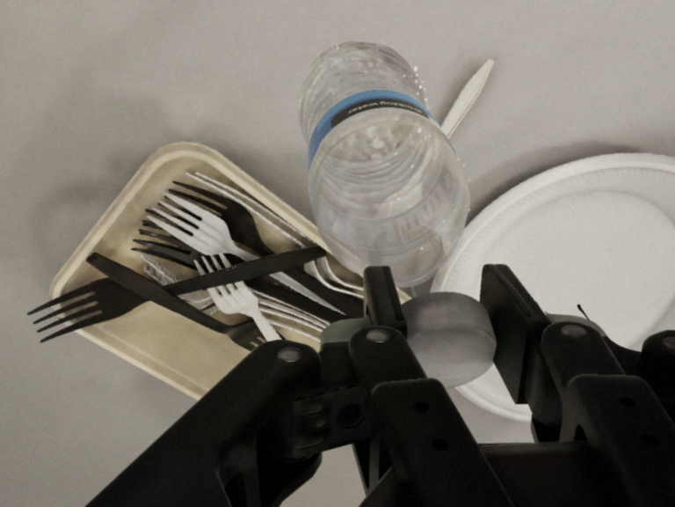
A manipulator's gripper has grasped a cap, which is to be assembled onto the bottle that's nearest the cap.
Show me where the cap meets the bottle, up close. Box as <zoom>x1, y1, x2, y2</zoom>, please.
<zoom>330, 180, 540, 390</zoom>
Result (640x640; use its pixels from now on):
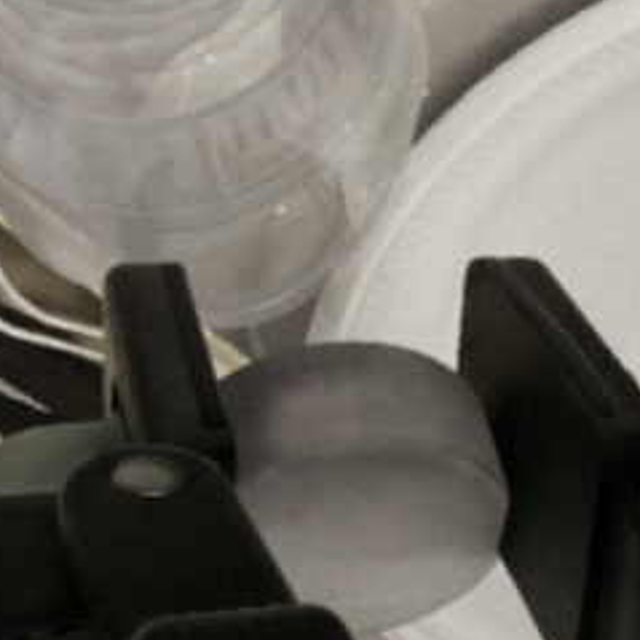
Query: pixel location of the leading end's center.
[321, 443]
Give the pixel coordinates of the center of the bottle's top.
[246, 275]
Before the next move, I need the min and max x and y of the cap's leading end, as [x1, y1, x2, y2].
[162, 335, 483, 539]
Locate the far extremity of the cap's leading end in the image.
[352, 532]
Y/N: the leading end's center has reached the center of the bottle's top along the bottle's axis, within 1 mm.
no
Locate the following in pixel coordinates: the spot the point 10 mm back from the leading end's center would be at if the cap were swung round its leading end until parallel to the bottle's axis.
[344, 513]
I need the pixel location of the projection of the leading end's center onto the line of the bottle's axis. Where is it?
[296, 436]
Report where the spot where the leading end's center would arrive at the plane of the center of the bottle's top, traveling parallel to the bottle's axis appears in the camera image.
[268, 281]
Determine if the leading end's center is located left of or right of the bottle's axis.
right
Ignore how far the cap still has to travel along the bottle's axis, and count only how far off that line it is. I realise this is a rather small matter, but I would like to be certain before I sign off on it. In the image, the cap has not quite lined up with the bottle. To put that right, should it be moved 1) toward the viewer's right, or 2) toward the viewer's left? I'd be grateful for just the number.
2
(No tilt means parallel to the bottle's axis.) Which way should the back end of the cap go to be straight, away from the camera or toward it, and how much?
Toward the camera, 13 degrees.
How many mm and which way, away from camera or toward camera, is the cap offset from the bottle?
2 mm away from the camera.
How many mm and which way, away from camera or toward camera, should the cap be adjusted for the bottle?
2 mm toward the camera.
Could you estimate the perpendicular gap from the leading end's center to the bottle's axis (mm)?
3
